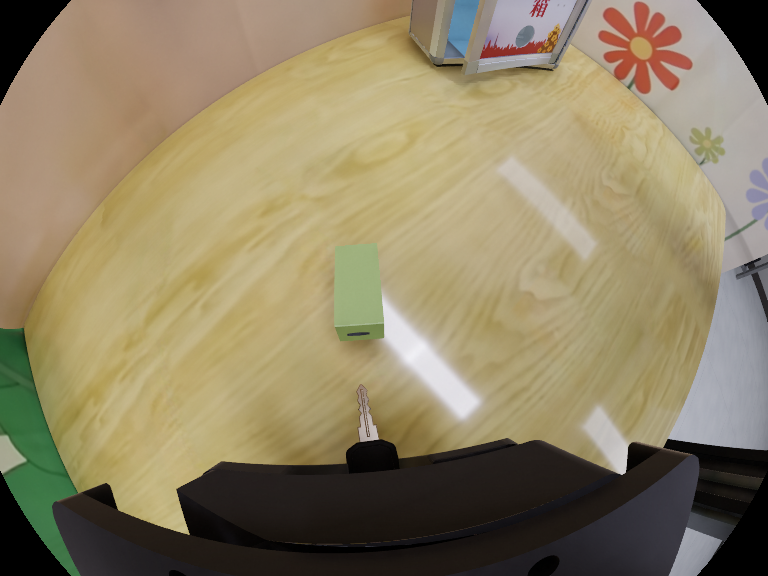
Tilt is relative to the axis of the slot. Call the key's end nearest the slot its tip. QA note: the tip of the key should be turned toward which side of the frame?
Right
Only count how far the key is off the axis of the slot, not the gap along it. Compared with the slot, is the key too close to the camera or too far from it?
Too far
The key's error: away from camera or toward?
Away from the camera.
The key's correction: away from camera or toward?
Toward the camera.
